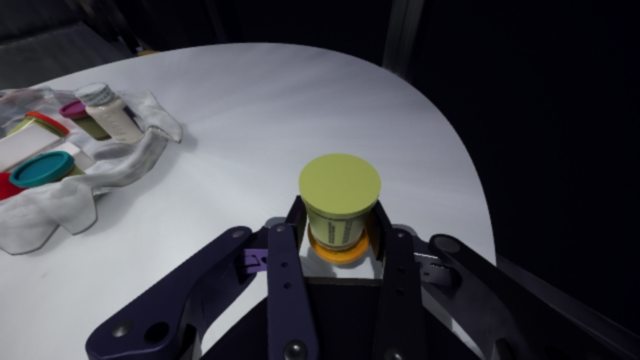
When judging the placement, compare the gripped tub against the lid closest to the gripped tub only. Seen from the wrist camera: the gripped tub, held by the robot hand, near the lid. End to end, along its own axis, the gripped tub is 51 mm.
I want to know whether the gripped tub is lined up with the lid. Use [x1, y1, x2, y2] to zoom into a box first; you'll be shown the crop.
[270, 160, 390, 280]
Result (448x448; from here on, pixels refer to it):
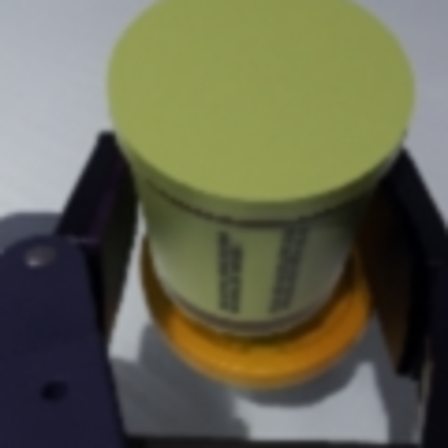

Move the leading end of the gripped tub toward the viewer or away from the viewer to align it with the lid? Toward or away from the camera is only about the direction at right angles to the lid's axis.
away

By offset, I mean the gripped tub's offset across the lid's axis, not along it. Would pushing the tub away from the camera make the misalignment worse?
No

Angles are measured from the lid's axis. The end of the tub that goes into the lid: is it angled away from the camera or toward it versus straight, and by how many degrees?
Toward the camera, 2°

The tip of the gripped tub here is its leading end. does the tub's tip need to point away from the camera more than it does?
yes

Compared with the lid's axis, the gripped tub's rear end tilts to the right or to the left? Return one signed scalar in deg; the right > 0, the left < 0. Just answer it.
1

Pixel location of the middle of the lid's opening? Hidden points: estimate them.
[258, 254]

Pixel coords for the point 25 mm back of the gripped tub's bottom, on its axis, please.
[250, 175]

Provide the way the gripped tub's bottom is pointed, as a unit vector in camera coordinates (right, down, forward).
[0.03, 0.68, 0.73]

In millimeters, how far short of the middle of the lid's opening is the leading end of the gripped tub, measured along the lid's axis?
8.2 mm

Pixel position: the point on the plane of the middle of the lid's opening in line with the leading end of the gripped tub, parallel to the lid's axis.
[246, 267]
